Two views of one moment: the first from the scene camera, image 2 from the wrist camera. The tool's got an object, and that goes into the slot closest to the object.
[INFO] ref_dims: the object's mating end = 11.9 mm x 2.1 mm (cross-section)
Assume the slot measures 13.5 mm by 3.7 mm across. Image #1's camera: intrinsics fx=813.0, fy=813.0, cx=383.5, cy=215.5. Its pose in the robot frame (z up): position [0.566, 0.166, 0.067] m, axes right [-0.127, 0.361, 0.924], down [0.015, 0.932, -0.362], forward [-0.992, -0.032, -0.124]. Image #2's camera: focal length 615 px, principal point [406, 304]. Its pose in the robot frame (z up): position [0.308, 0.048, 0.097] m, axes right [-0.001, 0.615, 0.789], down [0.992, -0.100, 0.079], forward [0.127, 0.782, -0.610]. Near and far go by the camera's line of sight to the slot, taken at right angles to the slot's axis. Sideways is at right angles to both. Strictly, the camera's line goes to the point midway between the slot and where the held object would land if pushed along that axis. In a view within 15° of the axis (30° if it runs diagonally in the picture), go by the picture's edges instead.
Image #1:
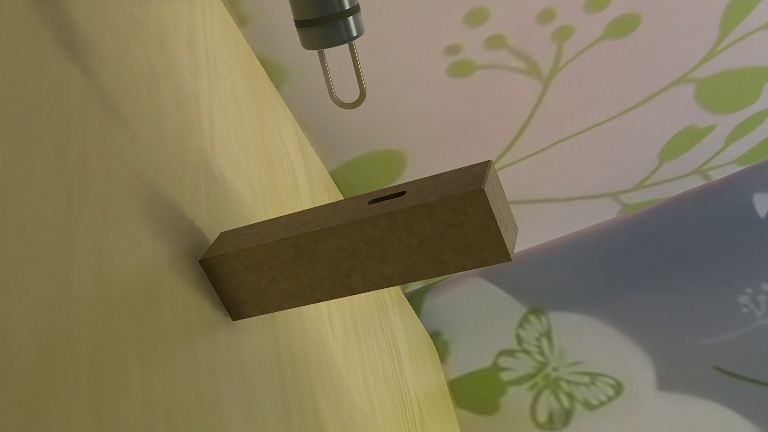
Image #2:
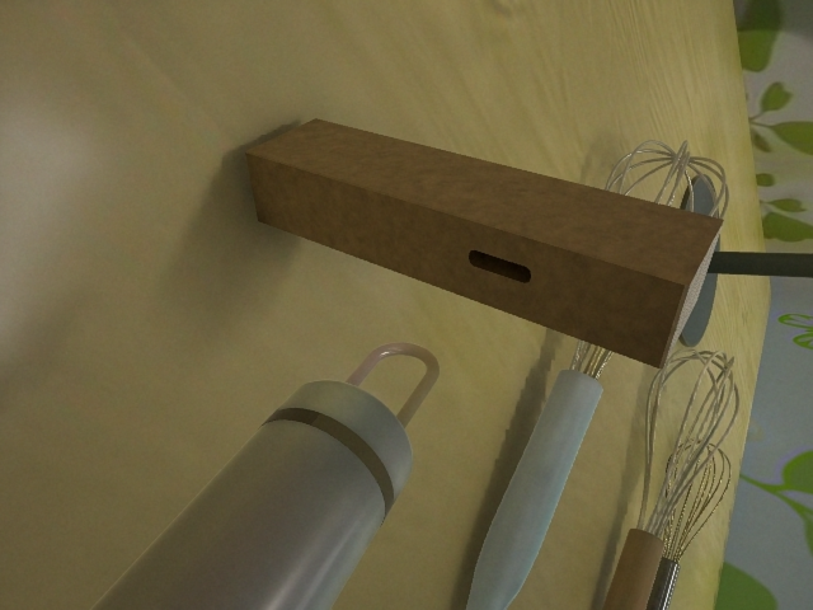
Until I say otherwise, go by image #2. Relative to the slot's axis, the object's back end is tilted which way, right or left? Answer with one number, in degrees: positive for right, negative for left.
+5

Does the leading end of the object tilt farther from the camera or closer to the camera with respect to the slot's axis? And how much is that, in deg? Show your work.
If it were straight, the object would be seen about 51° from end-on
It's seen about 44° from end-on
Its back end leans 51 - 44 = 7° closer to the camera, so its leading end points farther from the camera
So: Farther, 7 degrees

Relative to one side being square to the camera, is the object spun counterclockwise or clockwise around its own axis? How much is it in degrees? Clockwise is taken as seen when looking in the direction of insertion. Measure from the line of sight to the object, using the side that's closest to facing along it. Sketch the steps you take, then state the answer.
Across its leading end, its midline runs from [395, 340] to [440, 353]
Square to the camera, that would run from [397, 331] to [437, 361]
So it's rolled about 27° counterclockwise
So: Counterclockwise, 27 degrees

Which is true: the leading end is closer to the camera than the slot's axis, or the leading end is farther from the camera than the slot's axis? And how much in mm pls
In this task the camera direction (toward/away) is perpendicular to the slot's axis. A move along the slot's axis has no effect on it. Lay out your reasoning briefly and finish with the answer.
Image #2: leading end at [417, 346], slot at [499, 266]
Image #1: leading end at [352, 109], slot at [386, 197]
Let g be the gap along the axis, d the offset away from image #2's camera, and s the offset to the right in image #2
s ≈ -0.3 mm
In image #2 it looks 18.0 mm out along the axis: 0.65 g + 0.76 d = 18.0
In image #1 it looks 28.2 mm out along the axis: 0.93 g - 0.21 d - 0.31 s = 28.2
Solving: g = 29.8 mm, d = -1.8 mm
So: Closer, 1.8 mm
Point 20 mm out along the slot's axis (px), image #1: [361, 141]
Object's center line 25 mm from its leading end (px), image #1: [330, 26]
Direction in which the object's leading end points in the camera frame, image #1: [0.23, 0.89, 0.39]
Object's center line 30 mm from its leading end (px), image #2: [315, 482]
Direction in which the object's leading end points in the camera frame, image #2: [0.43, -0.50, 0.75]
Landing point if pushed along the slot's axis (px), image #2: [502, 260]
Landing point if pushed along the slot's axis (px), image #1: [390, 194]

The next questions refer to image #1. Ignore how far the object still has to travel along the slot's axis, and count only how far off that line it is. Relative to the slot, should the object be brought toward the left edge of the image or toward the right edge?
It should be brought toward the left edge.

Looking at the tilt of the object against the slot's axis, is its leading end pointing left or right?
Left

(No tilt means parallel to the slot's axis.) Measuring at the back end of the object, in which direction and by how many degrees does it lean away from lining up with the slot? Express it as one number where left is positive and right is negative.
-9°
